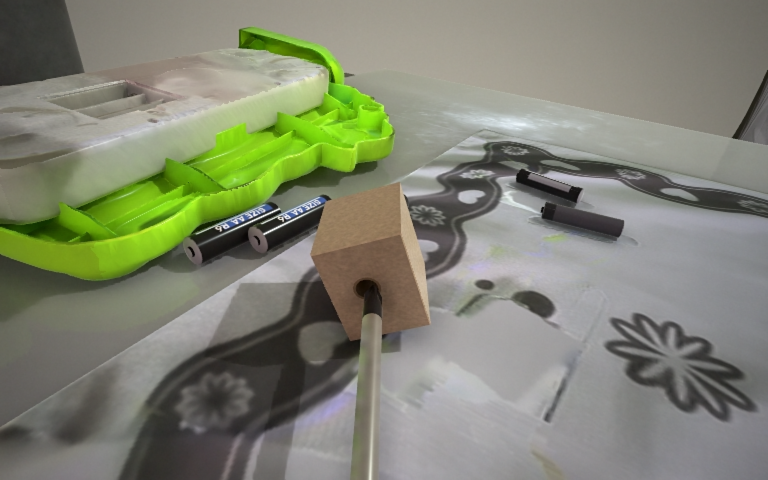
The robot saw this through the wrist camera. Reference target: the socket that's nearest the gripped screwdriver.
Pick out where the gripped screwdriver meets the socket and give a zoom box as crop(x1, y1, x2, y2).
crop(330, 260, 430, 360)
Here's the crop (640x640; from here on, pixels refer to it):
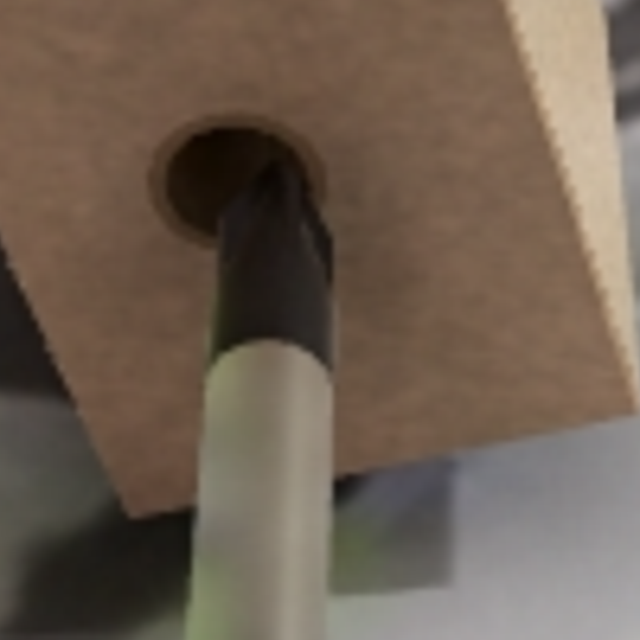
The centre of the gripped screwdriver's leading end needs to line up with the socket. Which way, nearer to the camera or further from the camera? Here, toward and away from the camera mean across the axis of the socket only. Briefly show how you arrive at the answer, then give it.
Leading end at (279, 171), socket at (237, 184)
Gap along the axis ≈ 0.7 mm
Pushed straight in, it lands at (280, 163)
Its miss has a component of 24.4 px nearer to the camera
Scale that way ≈ 14.61 px/mm
Offset = 24.4 / 14.61 = 1.7 mm
Answer: Further
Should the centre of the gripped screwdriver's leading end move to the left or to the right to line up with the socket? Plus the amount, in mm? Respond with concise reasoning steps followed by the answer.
Leading end at (279, 171), socket at (237, 184)
Gap along the axis ≈ 0.7 mm
Pushed straight in, it lands at (280, 163)
Its miss has a component of 41.2 px to the right
Scale that way ≈ 18.46 px/mm
Offset = 41.2 / 18.46 = 2.2 mm
Answer: 2.2 mm left
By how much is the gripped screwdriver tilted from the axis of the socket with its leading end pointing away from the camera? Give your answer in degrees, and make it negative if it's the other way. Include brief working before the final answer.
If it were straight, the gripped screwdriver would be seen about 38° from end-on
It's seen about 38° from end-on
Its tail end leans 38 - 38 = 0°
Answer: 0
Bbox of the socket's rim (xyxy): [164, 126, 309, 241]
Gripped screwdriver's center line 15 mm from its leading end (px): (270, 360)
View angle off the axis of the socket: 38°
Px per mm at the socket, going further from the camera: 14.5
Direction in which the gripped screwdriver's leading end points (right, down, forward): [0.01, -0.53, 0.85]
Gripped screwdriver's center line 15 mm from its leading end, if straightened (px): (267, 359)
